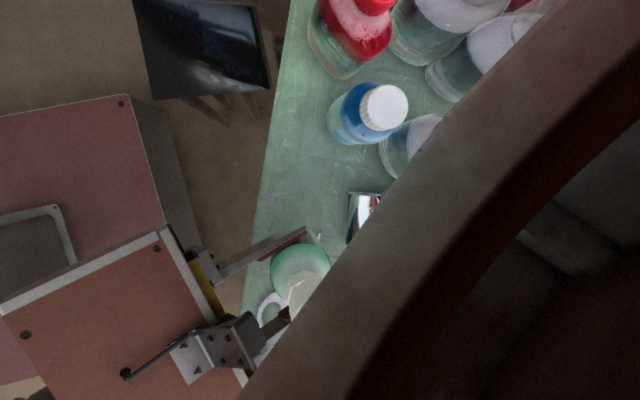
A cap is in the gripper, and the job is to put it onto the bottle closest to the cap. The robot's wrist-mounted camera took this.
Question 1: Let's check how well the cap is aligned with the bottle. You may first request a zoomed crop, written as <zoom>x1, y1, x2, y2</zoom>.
<zoom>270, 210, 380, 320</zoom>
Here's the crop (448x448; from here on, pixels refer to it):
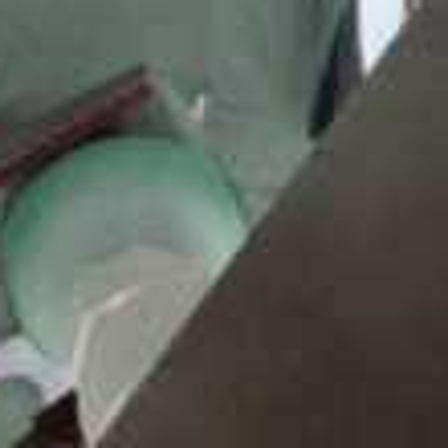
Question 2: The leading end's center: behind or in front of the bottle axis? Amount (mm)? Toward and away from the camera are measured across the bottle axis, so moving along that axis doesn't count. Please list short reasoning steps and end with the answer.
Leading end at [189, 384], bottle at [153, 362]
Gap along the axis ≈ 17.0 mm
Pushed straight on, it lands at [175, 335]
Its miss has a component of 19.5 px toward the viewer
Scale that way ≈ 6.28 px/mm
Offset = 19.5 / 6.28 = 3.1 mm
Answer: In front, 3.1 mm
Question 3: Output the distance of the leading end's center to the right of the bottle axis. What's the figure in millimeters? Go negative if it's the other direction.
4.2
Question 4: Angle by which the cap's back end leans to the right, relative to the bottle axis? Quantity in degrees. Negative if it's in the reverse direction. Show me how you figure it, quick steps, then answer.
Leading end at [189, 384]
10 mm back along its center line: [197, 411]
If it were straight, that would be at [199, 416]
The difference has a component of 0.4 px to the left
At about 7.64 px/mm, that's 0.4 / 7.64 = 0.1 mm
Its back end leans asin(0.1 / 10) = 1° that way, so its leading end points to the right
Answer: -1
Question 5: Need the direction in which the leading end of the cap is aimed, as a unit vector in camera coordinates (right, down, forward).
[-0.12, -0.06, 0.99]
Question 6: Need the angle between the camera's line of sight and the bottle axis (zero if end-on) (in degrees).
24°
